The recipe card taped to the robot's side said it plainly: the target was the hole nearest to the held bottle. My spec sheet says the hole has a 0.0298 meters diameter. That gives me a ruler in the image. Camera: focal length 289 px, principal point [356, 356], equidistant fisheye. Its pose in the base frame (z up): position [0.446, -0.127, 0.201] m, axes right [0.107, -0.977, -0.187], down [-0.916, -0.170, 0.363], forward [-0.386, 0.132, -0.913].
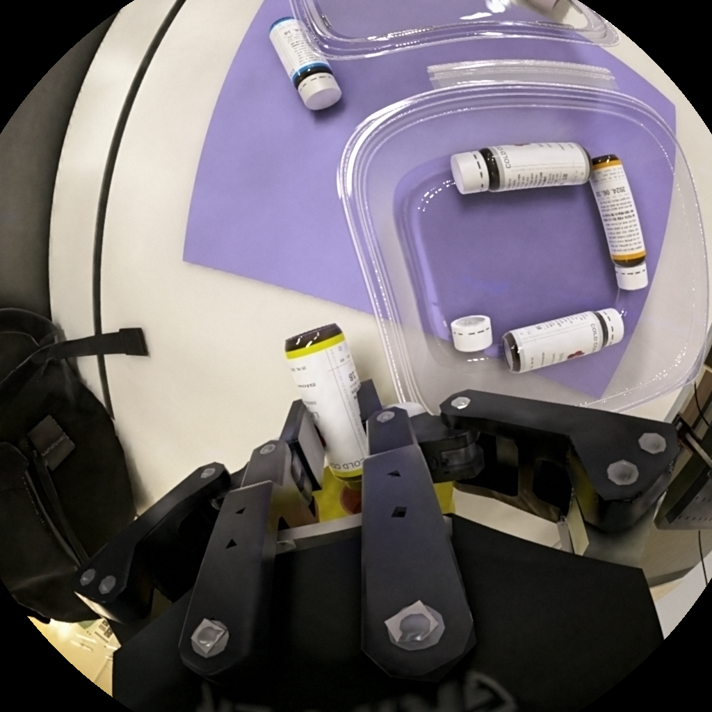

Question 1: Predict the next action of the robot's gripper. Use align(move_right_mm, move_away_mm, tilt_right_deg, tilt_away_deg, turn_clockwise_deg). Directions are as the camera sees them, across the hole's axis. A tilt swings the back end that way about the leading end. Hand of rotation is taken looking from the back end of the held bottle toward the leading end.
align(1.8, 0.3, 1, -8, 0)
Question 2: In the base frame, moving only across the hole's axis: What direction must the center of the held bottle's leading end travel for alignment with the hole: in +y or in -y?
-y
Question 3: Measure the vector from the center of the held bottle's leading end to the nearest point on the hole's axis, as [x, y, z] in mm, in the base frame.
[0.6, -1.4, -0.9]
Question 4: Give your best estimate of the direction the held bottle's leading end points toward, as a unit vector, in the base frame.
[-0.90, -0.43, 0.12]
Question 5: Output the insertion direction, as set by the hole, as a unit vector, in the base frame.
[-0.93, -0.37, 0.00]
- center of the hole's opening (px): [372, 491]
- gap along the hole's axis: 10.0 mm
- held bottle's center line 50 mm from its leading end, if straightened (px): [330, 383]
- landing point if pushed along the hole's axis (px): [369, 493]
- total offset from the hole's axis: 1.8 mm
